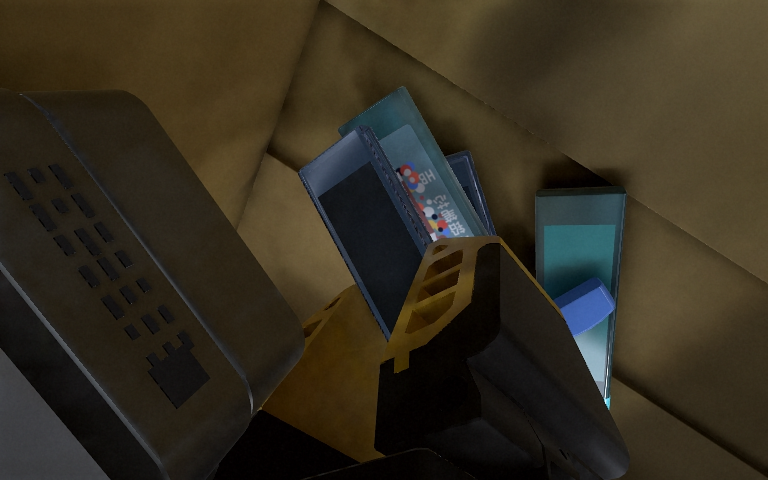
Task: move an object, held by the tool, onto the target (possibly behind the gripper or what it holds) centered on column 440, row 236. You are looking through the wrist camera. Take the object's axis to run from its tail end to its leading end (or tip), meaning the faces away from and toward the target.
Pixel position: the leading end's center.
(405, 272)
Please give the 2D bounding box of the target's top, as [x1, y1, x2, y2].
[338, 97, 532, 346]
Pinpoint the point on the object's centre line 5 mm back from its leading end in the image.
(399, 276)
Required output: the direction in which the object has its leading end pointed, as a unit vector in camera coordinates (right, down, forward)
[0.42, -0.17, 0.89]
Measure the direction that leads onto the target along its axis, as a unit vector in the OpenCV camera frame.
[0.32, -0.46, 0.83]
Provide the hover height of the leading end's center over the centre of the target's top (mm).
29 mm
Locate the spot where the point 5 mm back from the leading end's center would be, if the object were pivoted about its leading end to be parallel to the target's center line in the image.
(401, 280)
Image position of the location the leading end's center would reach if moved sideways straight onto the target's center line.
(423, 274)
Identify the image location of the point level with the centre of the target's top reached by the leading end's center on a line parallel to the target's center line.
(424, 235)
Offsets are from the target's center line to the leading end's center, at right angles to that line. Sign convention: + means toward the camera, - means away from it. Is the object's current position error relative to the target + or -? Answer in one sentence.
The error is -.
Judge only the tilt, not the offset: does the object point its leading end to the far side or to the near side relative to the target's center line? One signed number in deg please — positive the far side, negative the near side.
13
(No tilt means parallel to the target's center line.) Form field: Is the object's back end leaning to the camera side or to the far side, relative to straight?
The back end leans 13° to the camera side.
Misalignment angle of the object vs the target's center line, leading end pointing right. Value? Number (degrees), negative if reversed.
12
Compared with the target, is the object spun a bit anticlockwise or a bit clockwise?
anticlockwise
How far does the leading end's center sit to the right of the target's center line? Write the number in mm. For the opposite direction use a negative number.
-6
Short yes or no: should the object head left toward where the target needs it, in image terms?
No
